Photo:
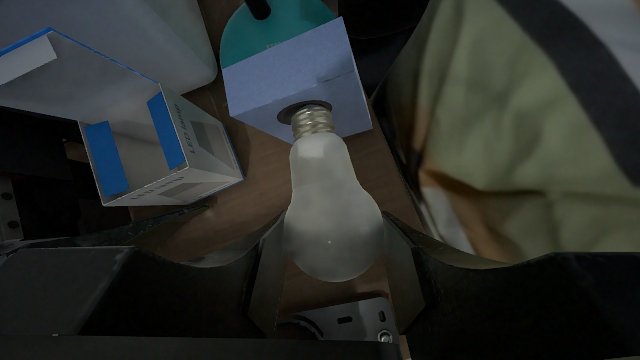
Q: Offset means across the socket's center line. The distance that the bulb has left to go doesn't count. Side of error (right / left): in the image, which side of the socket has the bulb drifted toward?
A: Right

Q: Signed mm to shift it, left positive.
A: 4 mm

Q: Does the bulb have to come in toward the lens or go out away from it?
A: out

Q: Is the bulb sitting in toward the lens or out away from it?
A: in
